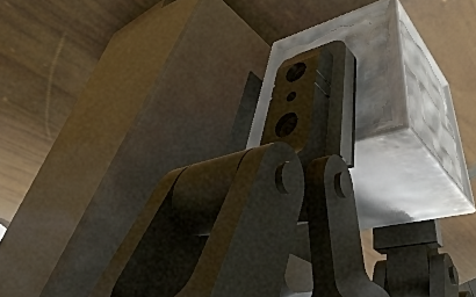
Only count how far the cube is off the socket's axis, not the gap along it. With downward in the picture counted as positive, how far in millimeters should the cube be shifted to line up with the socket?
+8.1 mm
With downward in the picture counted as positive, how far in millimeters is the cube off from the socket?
-8.1 mm
